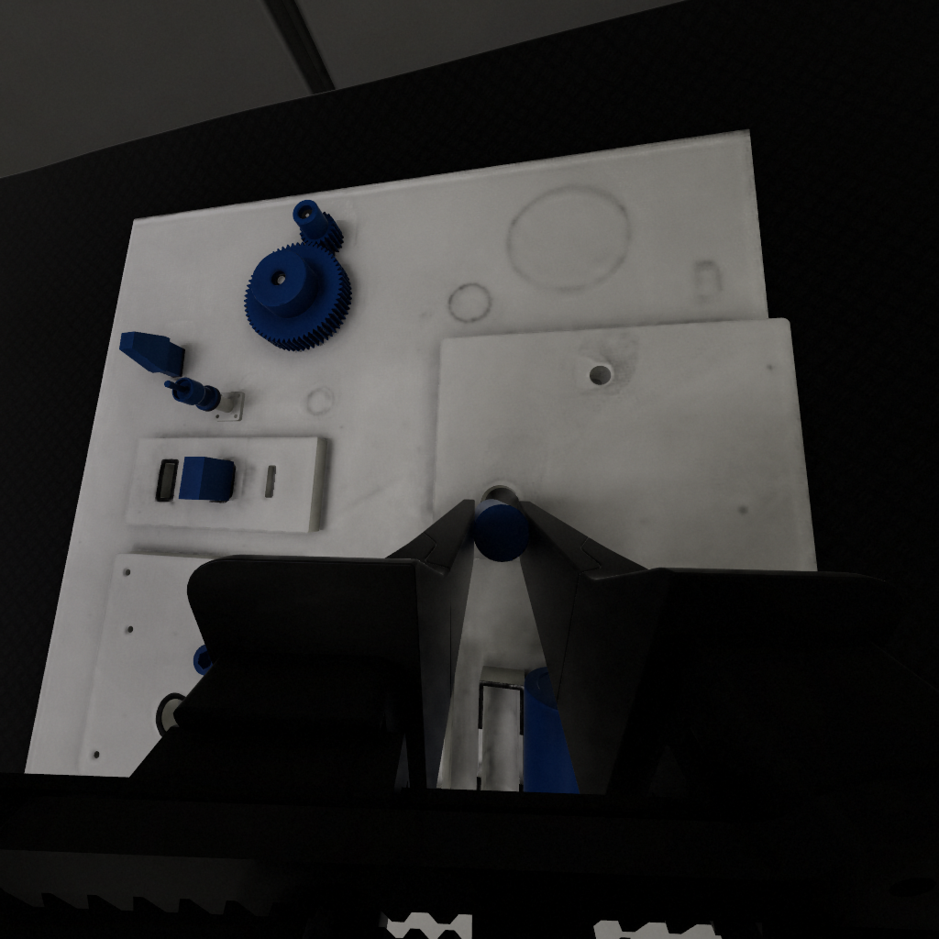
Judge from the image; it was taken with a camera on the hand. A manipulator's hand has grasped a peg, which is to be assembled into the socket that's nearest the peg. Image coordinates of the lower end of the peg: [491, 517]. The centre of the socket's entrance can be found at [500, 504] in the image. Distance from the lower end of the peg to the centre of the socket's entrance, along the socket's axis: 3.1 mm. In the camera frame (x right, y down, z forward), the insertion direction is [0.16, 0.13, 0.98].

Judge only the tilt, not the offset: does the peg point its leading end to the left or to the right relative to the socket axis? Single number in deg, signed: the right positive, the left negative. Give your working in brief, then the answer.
Leading end at [491, 517]
30 mm back along its center line: [496, 525]
If it were straight, that would be at [483, 518]
The difference has a component of 12.9 px to the right
At about 2.94 px/mm, that's 12.9 / 2.94 = 4.4 mm
Its tail end leans asin(4.4 / 30) = 8° that way, so its leading end points to the left
Answer: -8
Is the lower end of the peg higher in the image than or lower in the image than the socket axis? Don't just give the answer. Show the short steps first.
Leading end at [491, 517], socket at [500, 504]
Gap along the axis ≈ 3.1 mm
Pushed straight in, it lands at [492, 517]
Its miss has a component of 12.6 px toward the bottom of the picture
Scale that way ≈ 2.27 px/mm
Offset = 12.6 / 2.27 = 5.6 mm
Answer: Lower
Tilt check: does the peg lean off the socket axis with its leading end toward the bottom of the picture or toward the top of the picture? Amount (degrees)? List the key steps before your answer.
Leading end at [491, 517]
30 mm back along its center line: [496, 525]
If it were straight, that would be at [483, 518]
The difference has a component of 6.5 px toward the bottom of the picture
At about 2.98 px/mm, that's 6.5 / 2.98 = 2.2 mm
Its tail end leans asin(2.2 / 30) = 4° that way, so its leading end points toward the top of the picture
Answer: Up, 4°
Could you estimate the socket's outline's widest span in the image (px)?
39 px
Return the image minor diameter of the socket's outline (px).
38 px
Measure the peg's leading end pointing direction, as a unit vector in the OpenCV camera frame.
[0.01, 0.06, 1.00]
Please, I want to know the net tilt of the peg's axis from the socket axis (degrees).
9°
